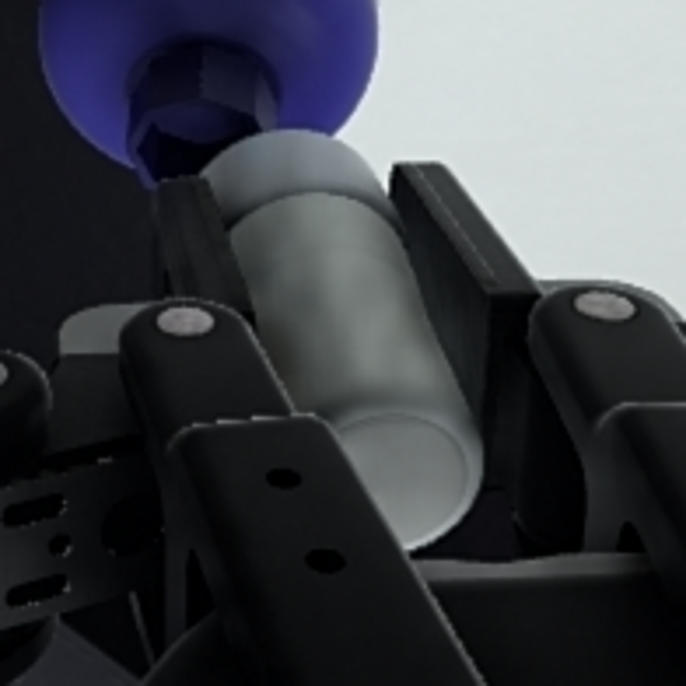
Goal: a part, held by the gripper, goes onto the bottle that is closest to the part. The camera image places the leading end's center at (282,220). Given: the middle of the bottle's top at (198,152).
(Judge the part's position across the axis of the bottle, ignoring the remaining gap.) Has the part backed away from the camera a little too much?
No

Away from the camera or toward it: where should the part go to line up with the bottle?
Away from it

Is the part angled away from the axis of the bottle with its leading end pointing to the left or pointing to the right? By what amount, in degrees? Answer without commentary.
Left, 10°

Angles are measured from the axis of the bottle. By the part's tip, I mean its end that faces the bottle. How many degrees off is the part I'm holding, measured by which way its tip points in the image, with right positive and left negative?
-10°

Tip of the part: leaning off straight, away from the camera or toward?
Away

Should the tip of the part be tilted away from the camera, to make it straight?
No

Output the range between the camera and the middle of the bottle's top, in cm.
19.5 cm

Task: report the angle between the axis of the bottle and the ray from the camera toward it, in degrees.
43°

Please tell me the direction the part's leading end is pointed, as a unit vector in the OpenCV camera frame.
[-0.02, -0.41, 0.91]

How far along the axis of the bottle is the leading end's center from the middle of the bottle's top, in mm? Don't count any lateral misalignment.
15 mm

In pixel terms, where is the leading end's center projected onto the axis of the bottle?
(193,235)

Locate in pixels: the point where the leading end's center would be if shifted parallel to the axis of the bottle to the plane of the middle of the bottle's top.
(282,136)

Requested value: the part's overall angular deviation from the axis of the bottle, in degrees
20°
